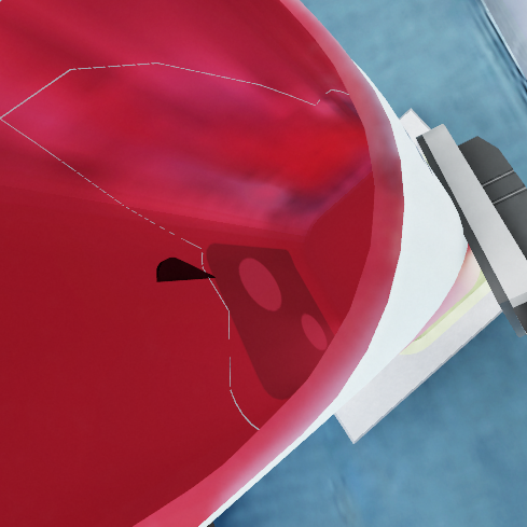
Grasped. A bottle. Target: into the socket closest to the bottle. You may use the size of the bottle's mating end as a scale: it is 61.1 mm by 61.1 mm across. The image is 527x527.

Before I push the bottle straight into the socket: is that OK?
No. Tilt the bottle's tail end 6° to the right and 10° toward the bottom of the picture, pivoting on its leading end. Move the bottle 0.005 m to the right. Then slide it straight in.
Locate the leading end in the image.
(387, 249)
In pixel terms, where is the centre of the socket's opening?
(403, 247)
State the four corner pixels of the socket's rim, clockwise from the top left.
(307, 237), (408, 145), (511, 258), (397, 360)
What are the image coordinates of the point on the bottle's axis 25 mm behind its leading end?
(368, 246)
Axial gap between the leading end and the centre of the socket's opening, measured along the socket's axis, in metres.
Hard to tell when looking along the axis: probably 0.001 to 0.019 m. A side view would help.
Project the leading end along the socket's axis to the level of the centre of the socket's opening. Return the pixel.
(391, 245)
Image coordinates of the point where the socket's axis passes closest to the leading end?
(399, 251)
